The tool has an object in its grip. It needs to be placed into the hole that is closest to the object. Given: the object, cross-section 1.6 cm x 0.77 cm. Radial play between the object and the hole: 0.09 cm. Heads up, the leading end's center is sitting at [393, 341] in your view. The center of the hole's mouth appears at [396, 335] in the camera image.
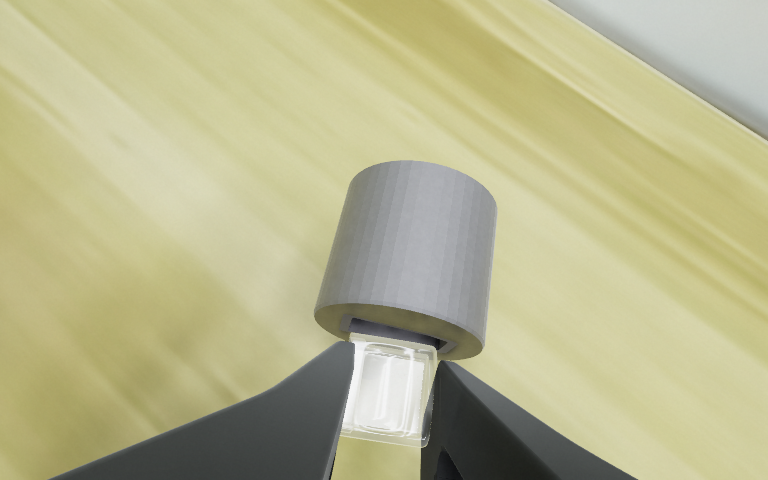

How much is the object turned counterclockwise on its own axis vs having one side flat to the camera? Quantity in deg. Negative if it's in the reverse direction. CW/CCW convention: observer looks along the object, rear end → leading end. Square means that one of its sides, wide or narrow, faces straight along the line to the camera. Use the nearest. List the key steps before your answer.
Across its leading end, its midline runs from [351, 335] to [435, 348]
Square to the camera, that would run from [351, 335] to [436, 348]
So it's rolled about 1° clockwise
Answer: -1
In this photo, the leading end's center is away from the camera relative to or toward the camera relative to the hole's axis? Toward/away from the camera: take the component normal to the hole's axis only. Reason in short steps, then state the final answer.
Leading end at [393, 341], hole at [396, 335]
Gap along the axis ≈ 1.7 mm
Pushed straight in, it lands at [395, 332]
Its miss has a component of 2.3 px toward the camera
Scale that way ≈ 1.48 px/mm
Offset = 2.3 / 1.48 = 1.6 mm
Answer: Toward
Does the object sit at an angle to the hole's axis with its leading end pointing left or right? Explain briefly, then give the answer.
Leading end at [393, 341]
10 mm back along its center line: [385, 399]
If it were straight, that would be at [382, 398]
The difference has a component of 3.1 px right
At about 5.84 px/mm, that's 3.1 / 5.84 = 0.5 mm
Its rear end leans asin(0.5 / 10) = 3° that way, so its leading end points left
Answer: Left
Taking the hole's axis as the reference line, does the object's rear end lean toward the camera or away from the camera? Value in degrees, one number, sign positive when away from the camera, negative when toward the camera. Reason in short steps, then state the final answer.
If it were straight, the object would be seen about 75° from end-on
It's seen about 77° from end-on
Its rear end leans 77 - 75 = 2° away from the camera, so its leading end points toward the camera
Answer: 2
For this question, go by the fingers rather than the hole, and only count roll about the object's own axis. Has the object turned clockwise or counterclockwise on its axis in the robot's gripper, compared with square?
Counterclockwise
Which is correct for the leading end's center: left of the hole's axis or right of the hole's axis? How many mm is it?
Left, 0.4 mm
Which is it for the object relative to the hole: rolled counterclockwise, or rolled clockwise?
Counterclockwise
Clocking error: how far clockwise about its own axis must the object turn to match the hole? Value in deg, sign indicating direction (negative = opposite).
7
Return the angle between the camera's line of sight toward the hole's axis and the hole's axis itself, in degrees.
75°
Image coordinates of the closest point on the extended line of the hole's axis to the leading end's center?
[395, 344]
